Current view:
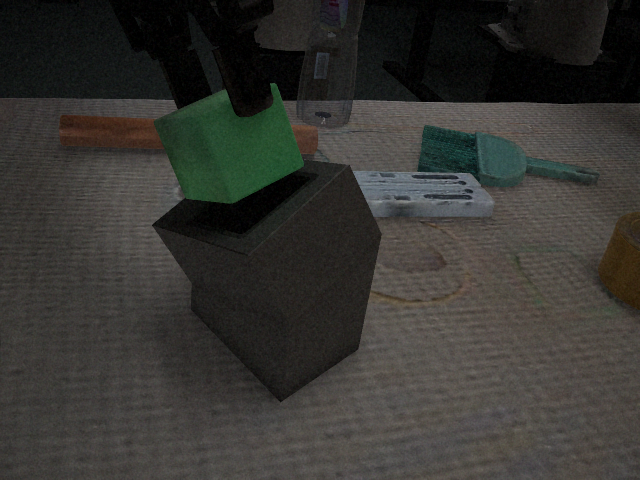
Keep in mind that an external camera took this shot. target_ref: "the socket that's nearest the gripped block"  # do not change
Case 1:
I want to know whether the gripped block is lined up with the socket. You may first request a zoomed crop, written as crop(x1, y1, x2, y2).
crop(170, 50, 410, 290)
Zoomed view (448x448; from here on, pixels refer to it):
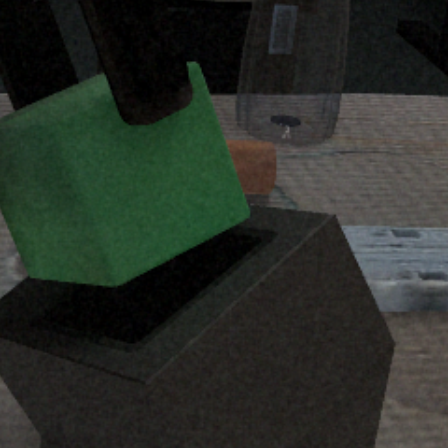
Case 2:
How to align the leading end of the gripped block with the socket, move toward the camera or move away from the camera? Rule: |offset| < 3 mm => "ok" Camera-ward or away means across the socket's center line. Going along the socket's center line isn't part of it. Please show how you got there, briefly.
Leading end at (138, 248), socket at (149, 280)
Gap along the axis ≈ 6.9 mm
Pushed straight in, it lands at (148, 266)
Its miss has a component of 12.7 px away from the camera
Scale that way ≈ 1.33 px/mm
Offset = 12.7 / 1.33 = 9.5 mm
Answer: Toward
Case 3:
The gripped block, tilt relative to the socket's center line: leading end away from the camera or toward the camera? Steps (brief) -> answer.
If it were straight, the gripped block would be seen about 67° from end-on
It's seen about 75° from end-on
Its back end leans 75 - 67 = 8° away from the camera, so its leading end points toward the camera
Answer: Toward
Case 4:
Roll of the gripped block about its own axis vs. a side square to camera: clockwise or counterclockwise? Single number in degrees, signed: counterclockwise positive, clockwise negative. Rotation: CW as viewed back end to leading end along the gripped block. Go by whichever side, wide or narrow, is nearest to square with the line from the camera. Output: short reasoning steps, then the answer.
Across its leading end, its midline runs from (71, 285) to (201, 214)
Square to the camera, that would run from (59, 277) to (216, 219)
So it's rolled about 29° counterclockwise
Answer: +29
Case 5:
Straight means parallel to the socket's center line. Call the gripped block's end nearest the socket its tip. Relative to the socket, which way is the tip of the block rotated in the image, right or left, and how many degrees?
Left, 9 degrees
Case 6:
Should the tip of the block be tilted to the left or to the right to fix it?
The tip should be tilted to the right.
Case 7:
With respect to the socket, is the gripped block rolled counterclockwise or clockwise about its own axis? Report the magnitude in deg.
Counterclockwise, 1 degree
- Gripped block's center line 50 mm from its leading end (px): (80, 96)
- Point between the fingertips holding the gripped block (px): (102, 109)
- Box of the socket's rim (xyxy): [40, 221, 264, 348]
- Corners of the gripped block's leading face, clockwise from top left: (27, 279), (153, 212), (254, 216), (120, 291)
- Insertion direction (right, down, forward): [0.40, 0.76, 0.51]
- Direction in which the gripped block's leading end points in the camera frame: [0.30, 0.88, 0.37]
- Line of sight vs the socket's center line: 65 degrees
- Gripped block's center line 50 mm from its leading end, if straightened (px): (60, 111)
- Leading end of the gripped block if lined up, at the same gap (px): (139, 262)
